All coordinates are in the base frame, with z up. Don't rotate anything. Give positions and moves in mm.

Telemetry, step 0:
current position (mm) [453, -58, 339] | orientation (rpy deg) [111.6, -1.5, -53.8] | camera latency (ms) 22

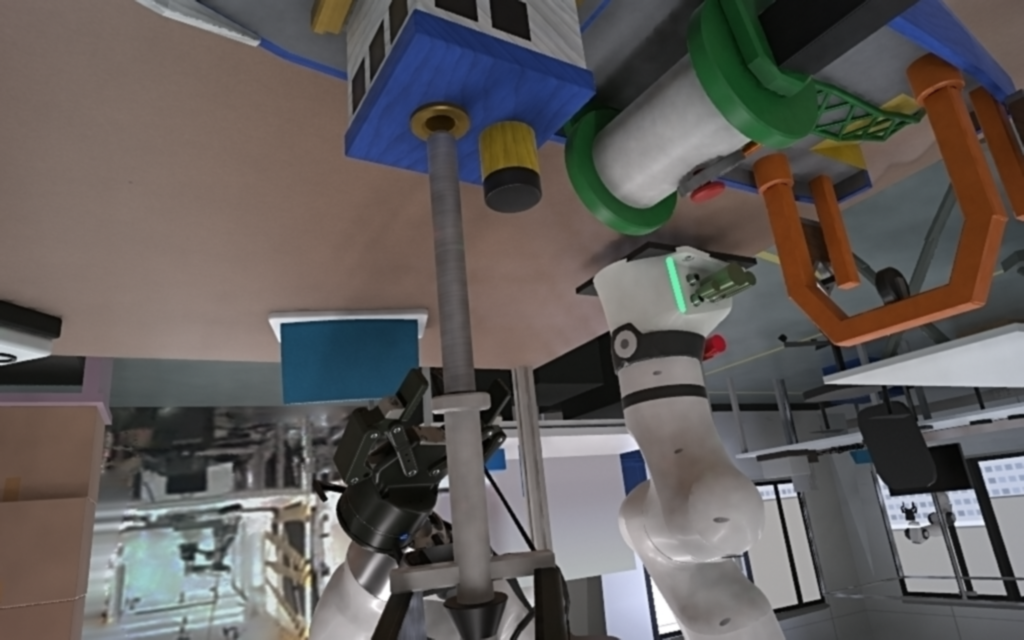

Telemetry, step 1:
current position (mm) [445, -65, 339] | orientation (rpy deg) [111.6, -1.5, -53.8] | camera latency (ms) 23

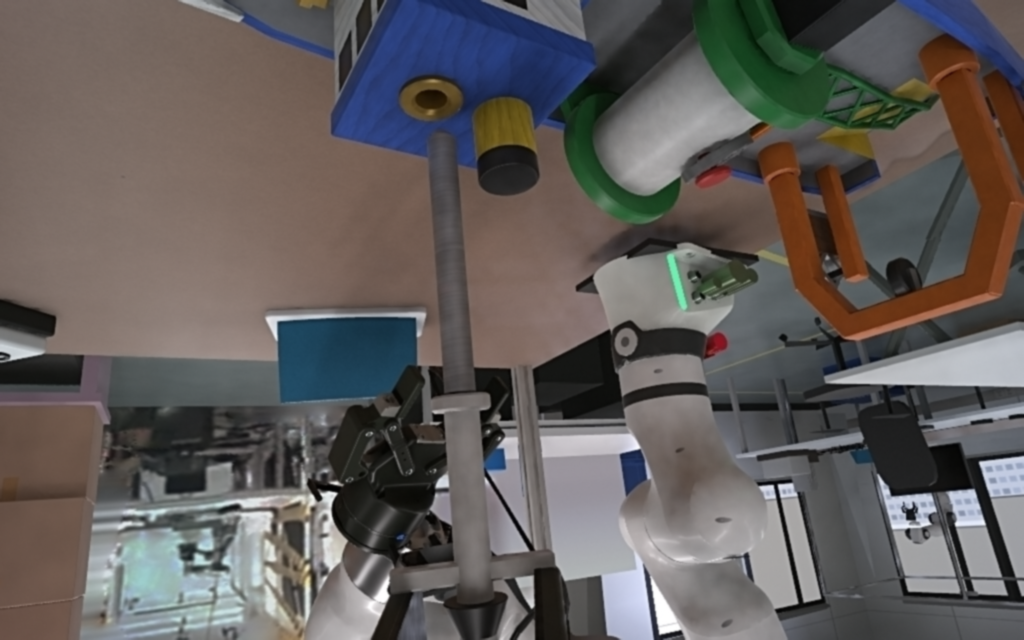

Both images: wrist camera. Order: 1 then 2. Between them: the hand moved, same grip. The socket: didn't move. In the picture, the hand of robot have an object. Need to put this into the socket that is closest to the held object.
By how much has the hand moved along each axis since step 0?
[-8, -7, 0]
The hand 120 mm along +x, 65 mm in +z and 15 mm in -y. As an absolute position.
[565, -80, 404]
